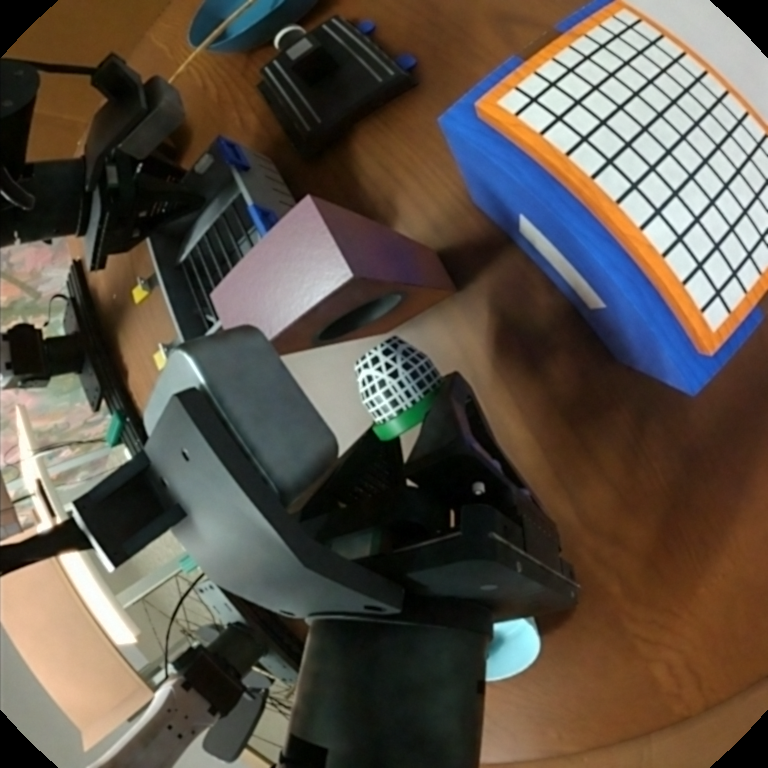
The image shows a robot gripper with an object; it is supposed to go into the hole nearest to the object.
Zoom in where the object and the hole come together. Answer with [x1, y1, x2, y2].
[280, 250, 480, 450]
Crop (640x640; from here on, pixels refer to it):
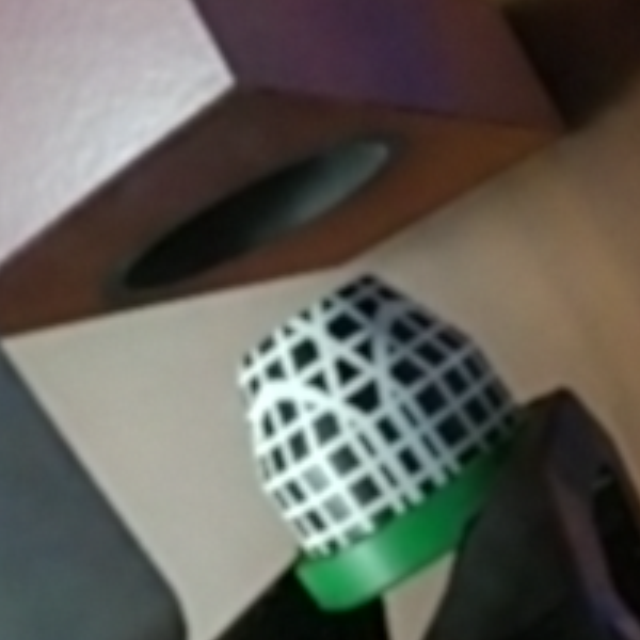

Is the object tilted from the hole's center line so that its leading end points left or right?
Left

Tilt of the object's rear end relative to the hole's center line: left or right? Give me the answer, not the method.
Right

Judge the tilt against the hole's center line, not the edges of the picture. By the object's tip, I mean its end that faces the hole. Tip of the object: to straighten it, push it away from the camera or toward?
Away

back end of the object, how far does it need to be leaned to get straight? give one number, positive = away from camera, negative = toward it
-1.7°

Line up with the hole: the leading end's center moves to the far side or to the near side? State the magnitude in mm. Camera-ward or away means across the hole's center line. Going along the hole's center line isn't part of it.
Unclear from this view: probably between 7 mm to the near side and 4 mm to the far side. I'd look again from closer, or from another side.
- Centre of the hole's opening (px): (255, 219)
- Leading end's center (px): (303, 319)
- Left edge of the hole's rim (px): (125, 288)
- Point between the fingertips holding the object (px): (456, 502)
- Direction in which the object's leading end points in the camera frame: [-0.57, -0.82, -0.02]
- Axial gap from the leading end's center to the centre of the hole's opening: 17 mm
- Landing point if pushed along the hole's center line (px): (254, 223)
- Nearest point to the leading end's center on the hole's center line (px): (305, 316)
